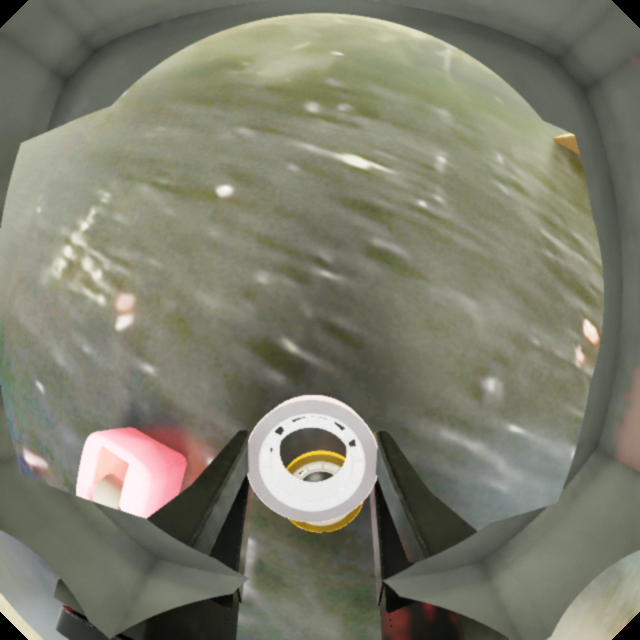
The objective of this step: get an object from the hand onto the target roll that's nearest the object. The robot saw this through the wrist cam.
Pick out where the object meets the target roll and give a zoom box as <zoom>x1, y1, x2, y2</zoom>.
<zoom>160, 260, 450, 550</zoom>
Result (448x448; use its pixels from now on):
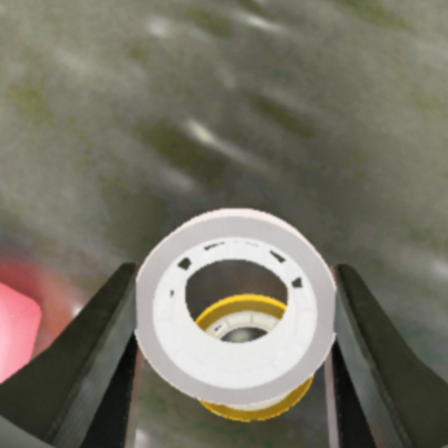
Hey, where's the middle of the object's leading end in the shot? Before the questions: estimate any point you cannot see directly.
[236, 295]
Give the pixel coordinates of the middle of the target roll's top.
[249, 362]
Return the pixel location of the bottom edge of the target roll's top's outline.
[248, 421]
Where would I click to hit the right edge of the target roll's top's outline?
[316, 360]
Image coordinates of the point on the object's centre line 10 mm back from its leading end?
[235, 307]
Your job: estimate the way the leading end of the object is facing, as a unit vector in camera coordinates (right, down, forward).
[0.00, 0.18, 0.98]
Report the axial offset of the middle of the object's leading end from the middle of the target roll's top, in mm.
33 mm
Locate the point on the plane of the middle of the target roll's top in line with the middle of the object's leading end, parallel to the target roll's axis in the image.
[238, 283]
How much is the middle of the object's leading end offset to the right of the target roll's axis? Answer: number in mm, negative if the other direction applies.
-3
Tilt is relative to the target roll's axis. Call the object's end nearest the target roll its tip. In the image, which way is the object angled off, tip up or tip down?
Tip up
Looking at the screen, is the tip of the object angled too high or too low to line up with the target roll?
Too high
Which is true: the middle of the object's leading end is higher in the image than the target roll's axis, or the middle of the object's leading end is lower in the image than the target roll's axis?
Higher
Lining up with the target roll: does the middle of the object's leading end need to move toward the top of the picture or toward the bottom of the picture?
Down
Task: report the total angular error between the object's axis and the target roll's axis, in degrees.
8 degrees
